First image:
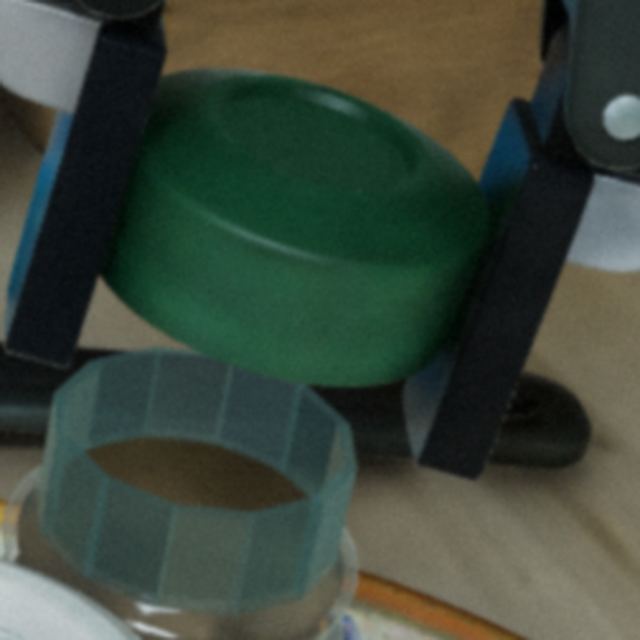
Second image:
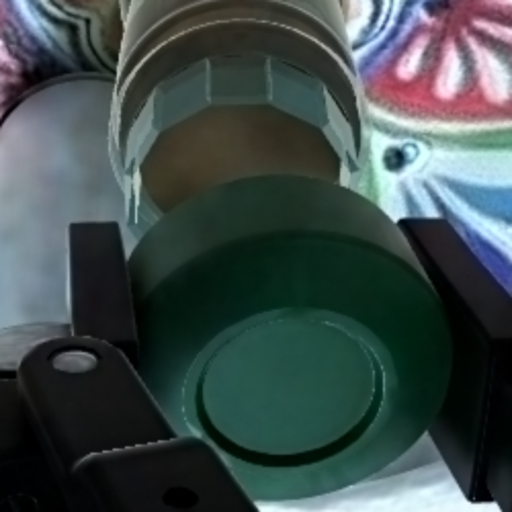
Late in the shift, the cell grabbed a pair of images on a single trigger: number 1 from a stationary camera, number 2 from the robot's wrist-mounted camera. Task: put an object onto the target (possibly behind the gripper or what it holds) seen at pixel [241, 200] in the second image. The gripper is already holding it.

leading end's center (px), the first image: [267, 285]
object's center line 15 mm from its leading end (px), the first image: [307, 164]
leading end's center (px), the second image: [266, 305]
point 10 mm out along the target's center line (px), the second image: [242, 238]
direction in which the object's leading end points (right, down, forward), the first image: [-0.29, 0.80, 0.52]
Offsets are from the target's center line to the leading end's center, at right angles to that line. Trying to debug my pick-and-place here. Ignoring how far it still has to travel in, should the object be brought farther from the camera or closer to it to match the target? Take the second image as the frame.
Closer
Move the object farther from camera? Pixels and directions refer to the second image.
No
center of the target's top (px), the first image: [206, 429]
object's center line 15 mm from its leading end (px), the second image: [285, 376]
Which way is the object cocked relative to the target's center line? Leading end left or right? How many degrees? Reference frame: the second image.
left, 6°
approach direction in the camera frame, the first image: [-0.19, 0.80, 0.57]
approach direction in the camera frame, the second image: [0.11, -0.51, 0.85]
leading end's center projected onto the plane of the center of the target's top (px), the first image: [232, 448]
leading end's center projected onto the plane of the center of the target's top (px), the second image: [260, 218]
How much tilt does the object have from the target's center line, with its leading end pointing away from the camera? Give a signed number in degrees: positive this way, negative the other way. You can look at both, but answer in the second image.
1
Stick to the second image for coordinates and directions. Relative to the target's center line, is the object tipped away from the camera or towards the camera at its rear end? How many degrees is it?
towards, 1°
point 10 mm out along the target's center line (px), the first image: [222, 354]
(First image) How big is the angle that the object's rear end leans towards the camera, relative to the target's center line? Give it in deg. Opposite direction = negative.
-3
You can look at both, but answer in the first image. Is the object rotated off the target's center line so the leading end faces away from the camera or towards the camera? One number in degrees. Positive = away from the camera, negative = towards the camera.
-3
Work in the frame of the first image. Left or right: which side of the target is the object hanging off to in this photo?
right
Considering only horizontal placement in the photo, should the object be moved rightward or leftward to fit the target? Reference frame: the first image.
It should be moved leftward.
